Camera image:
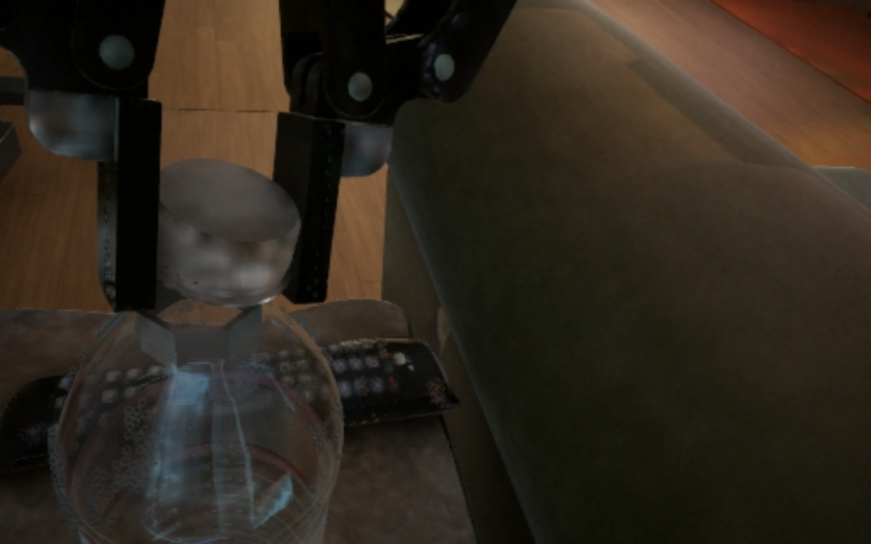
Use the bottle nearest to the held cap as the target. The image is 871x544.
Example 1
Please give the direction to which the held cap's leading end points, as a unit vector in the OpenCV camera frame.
[-0.40, 0.75, 0.53]
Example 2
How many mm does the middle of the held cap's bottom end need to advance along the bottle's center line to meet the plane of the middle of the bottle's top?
5.8 mm
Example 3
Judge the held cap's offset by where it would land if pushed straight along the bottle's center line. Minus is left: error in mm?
3.6 mm
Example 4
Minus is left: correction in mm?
-3.6 mm
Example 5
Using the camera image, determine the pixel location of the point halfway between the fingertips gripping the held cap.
(214, 293)
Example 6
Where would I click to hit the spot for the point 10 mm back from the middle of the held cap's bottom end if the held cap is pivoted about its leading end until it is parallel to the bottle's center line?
(215, 215)
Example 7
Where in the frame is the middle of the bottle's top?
(199, 291)
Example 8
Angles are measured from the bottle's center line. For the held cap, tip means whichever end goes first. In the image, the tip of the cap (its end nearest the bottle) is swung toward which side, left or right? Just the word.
left
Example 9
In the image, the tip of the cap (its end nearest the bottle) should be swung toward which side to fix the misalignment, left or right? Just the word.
right
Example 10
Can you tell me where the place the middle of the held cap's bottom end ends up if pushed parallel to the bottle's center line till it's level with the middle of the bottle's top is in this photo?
(217, 278)
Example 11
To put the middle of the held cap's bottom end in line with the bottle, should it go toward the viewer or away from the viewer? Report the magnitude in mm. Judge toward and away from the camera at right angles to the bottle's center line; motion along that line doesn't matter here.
toward, 3.8 mm
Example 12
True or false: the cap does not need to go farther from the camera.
True
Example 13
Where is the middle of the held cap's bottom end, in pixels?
(216, 256)
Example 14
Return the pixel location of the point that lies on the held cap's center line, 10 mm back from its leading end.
(229, 216)
